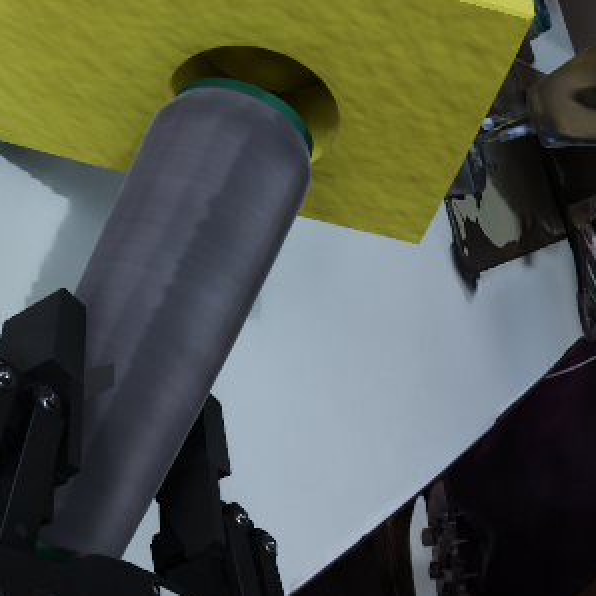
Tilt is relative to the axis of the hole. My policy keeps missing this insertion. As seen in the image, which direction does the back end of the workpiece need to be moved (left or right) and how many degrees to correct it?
Right, 8 degrees
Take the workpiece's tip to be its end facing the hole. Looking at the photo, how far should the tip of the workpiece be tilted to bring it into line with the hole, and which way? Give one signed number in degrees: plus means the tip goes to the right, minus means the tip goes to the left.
-8°
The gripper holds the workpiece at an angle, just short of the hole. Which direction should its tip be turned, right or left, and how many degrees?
Left, 8 degrees
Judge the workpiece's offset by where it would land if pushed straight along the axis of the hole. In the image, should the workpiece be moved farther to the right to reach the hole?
Yes
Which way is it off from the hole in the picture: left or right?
Left
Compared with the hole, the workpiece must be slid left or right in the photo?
Right
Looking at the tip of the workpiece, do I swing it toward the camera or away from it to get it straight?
Away
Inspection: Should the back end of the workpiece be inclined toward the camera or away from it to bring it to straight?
The back end should be inclined 7° toward the camera.
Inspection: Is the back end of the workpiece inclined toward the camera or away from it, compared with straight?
The back end is inclined 7° away from the camera.
